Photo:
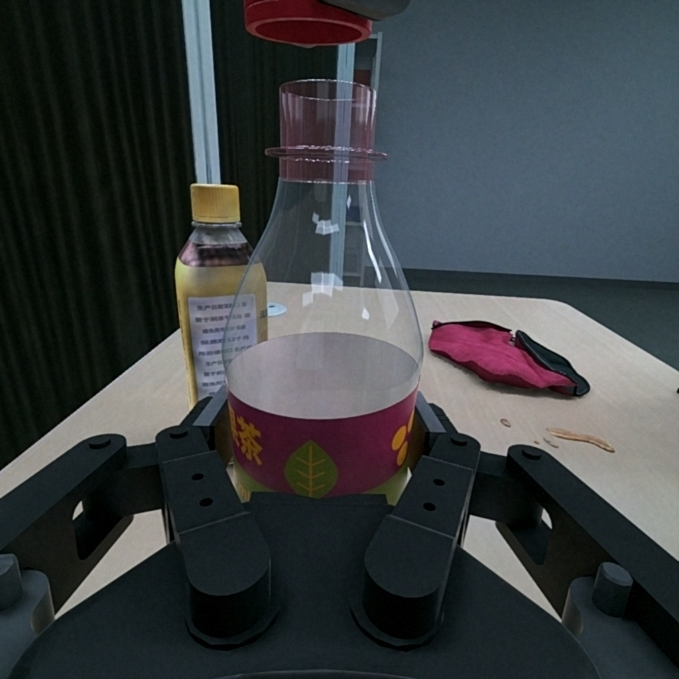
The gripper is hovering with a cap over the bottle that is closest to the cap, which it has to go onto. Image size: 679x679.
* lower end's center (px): (309, 33)

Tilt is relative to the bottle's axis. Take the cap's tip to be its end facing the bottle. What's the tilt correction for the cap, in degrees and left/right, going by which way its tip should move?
2° left

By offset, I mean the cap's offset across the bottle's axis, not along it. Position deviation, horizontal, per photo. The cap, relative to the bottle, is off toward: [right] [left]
Left

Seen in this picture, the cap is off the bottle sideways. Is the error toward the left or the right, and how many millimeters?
Toward the left, 5 mm

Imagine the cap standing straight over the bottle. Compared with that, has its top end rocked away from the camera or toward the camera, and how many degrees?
Toward the camera, 6 degrees.

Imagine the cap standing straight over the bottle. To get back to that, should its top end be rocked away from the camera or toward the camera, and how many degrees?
Away from the camera, 6 degrees.

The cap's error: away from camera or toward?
Toward the camera.
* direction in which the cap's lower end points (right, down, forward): [-0.03, 0.88, 0.48]
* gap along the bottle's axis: 11 mm
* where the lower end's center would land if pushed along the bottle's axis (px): (308, 86)
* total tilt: 6°
